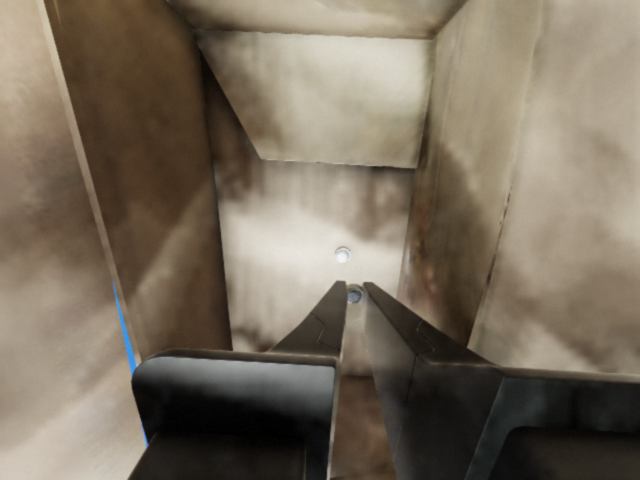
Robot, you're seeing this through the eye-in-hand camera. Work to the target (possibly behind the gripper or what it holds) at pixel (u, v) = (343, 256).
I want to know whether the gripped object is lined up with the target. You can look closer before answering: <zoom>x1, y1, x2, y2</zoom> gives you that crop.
<zoom>290, 220, 390, 320</zoom>
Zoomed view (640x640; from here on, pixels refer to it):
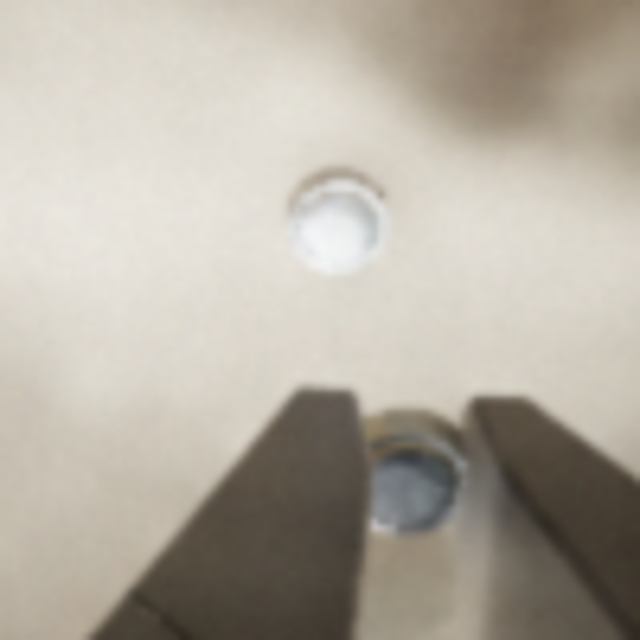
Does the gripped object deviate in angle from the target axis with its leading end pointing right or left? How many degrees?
Can't tell exactly from this view: probably between 9° left and 25° right. A closer look or another angle would help.
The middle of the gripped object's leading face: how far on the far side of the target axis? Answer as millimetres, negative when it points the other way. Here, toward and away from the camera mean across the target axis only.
5
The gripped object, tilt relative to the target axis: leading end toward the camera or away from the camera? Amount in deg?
Can't tell exactly from this view: probably between 21° toward and 16° away. A closer look or another angle would help.
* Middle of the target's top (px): [339, 230]
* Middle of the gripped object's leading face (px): [403, 458]
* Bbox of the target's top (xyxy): [288, 182, 390, 277]
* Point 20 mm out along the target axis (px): [359, 338]
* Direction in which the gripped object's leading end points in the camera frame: [0.04, -0.42, 0.91]
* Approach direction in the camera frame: [0.01, -0.33, 0.94]
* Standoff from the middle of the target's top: 28 mm
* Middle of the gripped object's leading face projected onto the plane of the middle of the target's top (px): [366, 282]
